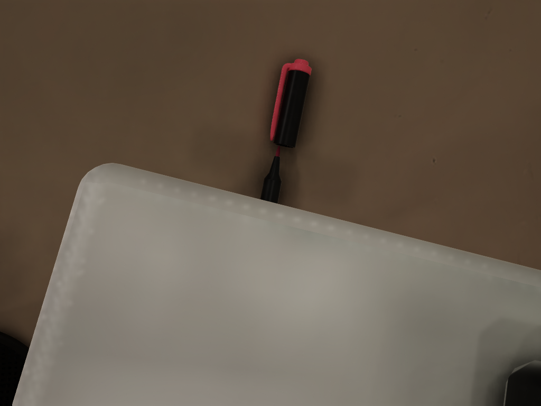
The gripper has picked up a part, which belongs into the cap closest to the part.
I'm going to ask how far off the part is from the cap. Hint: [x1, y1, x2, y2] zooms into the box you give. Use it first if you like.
[220, 120, 320, 220]
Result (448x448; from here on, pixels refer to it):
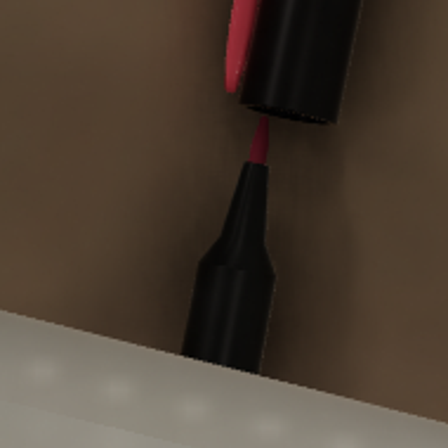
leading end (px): (265, 115)
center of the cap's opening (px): (287, 115)
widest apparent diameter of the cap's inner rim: 85 px
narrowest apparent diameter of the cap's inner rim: 7 px
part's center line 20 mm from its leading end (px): (229, 309)
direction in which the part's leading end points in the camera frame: [0.18, -0.98, -0.05]
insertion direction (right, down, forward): [0.20, -0.98, -0.06]
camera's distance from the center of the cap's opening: 18.8 cm
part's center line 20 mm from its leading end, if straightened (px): (225, 308)
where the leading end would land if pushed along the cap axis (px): (266, 109)
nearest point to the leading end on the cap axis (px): (286, 121)
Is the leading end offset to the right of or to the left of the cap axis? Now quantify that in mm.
left, 2.2 mm
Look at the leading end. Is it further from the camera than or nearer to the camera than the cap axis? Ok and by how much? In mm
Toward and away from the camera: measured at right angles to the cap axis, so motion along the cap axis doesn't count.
Can't tell exactly from this view: somewhere between 6.0 mm nearer and 7.0 mm further. A closer look or another angle would help.
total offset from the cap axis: 2.7 mm
